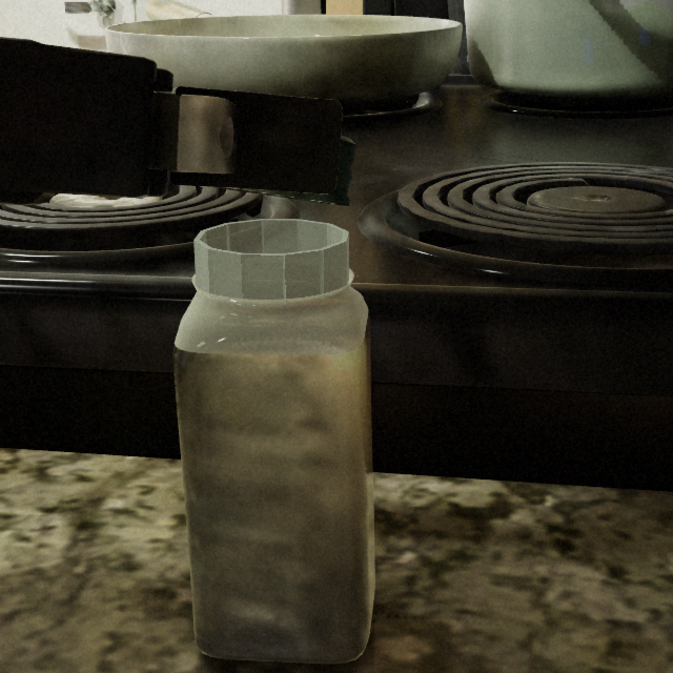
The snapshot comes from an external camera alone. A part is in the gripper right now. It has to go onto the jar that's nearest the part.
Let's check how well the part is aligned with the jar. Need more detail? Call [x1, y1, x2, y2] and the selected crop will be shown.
[80, 10, 420, 350]
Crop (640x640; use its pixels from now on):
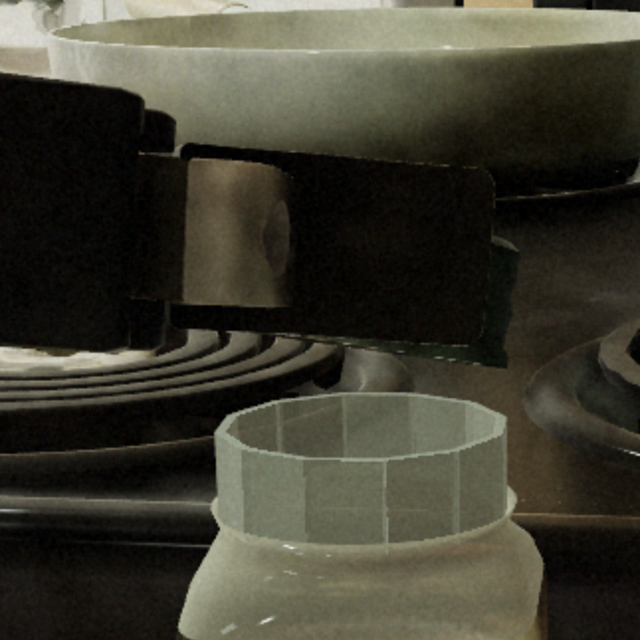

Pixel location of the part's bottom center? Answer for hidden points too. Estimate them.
[337, 345]

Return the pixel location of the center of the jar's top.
[362, 424]

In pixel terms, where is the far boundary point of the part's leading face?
[333, 345]

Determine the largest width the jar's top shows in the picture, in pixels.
290

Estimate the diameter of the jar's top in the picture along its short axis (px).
69

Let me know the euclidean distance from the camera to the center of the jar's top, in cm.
28.5 cm

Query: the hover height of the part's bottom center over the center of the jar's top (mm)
11

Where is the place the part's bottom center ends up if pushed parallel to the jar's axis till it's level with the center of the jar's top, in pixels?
[340, 425]

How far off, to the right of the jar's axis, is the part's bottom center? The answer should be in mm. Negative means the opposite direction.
-3

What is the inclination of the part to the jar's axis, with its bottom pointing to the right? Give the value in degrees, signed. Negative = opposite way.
-10

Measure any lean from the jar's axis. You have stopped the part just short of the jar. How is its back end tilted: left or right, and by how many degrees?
Right, 10°

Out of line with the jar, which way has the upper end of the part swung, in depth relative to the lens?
Away from the lens

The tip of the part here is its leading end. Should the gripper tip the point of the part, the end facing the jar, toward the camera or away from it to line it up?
Away from it
